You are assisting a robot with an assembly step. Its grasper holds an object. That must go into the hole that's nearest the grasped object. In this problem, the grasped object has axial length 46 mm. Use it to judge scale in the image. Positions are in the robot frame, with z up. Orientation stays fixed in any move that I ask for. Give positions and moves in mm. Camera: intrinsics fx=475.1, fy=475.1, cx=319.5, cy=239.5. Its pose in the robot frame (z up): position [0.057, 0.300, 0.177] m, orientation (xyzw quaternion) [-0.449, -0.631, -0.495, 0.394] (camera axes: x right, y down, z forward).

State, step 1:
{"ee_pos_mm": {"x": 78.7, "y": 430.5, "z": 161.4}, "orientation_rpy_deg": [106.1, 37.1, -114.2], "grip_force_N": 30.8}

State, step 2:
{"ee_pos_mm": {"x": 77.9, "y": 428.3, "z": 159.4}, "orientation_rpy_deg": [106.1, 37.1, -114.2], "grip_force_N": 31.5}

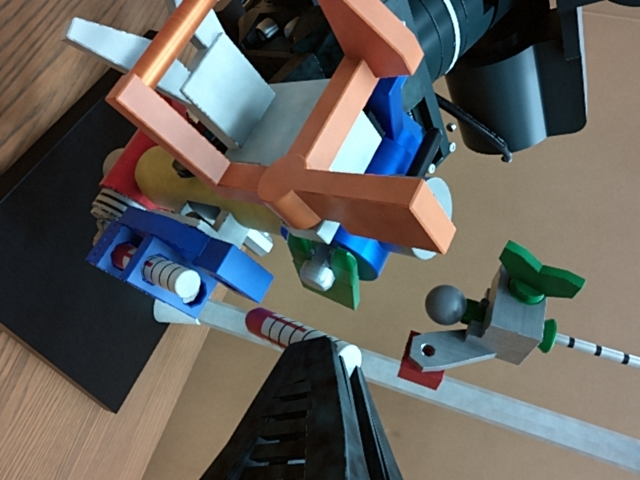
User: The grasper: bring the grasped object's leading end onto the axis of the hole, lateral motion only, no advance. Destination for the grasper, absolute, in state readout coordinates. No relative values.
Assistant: {"x": 78.5, "y": 429.8, "z": 160.2}
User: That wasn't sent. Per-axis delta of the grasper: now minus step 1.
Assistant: {"x": -0.8, "y": -2.2, "z": -2.0}
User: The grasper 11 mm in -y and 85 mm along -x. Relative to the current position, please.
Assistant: {"x": -85.0, "y": -11.0, "z": 0.0}
